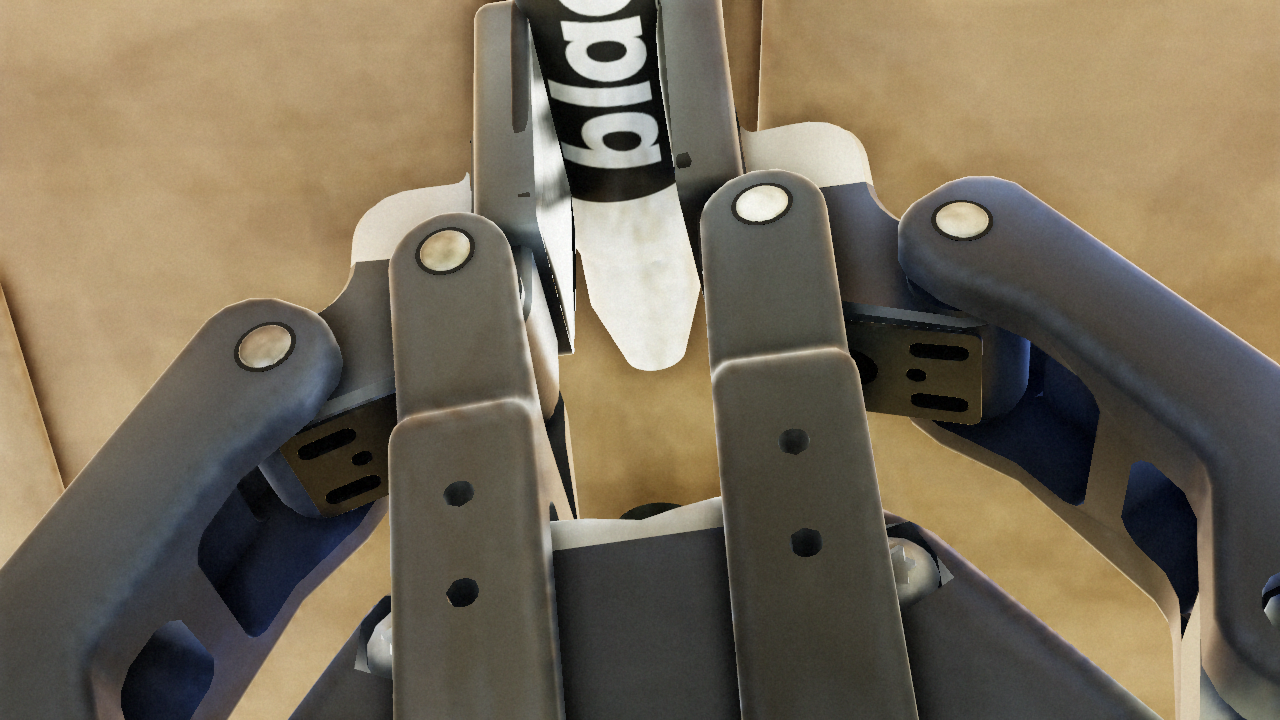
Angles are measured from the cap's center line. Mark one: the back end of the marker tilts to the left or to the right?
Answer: left
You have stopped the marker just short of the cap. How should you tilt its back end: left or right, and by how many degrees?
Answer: Right, 10°
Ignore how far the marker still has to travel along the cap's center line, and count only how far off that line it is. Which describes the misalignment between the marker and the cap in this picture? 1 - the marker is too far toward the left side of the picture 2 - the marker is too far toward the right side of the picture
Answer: 1
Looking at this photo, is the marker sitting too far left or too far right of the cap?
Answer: It's sitting too far left.
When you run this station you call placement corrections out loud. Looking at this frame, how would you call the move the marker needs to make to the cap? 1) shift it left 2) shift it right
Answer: 2
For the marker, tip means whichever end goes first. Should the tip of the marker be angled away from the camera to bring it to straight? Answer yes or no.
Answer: no
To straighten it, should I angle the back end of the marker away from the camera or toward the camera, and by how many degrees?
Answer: Away from the camera, 2 degrees
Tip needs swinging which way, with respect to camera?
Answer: Toward the camera.
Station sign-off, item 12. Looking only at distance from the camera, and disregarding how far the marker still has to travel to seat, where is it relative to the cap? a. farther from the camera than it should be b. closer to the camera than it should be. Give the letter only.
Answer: a
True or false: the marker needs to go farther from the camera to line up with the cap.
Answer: False
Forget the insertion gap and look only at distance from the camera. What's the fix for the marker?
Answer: Move it toward the camera.
